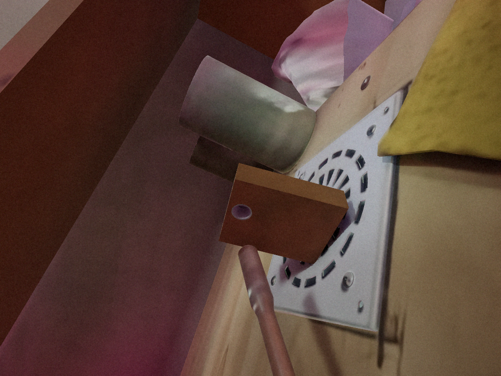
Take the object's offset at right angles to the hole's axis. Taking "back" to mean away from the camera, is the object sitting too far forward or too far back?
too far back

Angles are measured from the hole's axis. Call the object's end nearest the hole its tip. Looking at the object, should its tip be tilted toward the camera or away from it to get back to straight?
toward

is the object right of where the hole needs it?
yes

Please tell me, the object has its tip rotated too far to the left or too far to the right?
Too far to the left.

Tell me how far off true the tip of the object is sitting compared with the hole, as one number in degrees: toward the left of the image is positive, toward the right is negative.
17°
